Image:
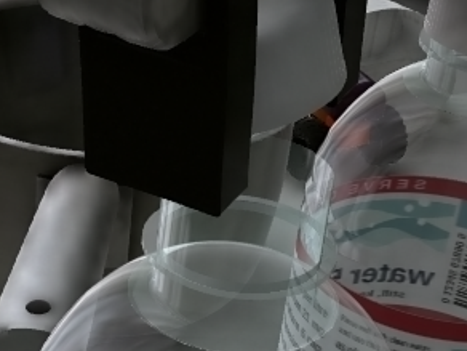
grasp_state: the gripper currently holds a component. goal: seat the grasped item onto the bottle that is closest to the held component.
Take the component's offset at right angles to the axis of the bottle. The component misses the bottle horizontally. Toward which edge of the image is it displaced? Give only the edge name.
left
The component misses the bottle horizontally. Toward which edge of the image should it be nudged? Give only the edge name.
right
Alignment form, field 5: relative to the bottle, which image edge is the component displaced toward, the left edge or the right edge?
Left edge
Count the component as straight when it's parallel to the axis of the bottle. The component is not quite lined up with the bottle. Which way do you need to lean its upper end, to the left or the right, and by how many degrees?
To the right, 17°
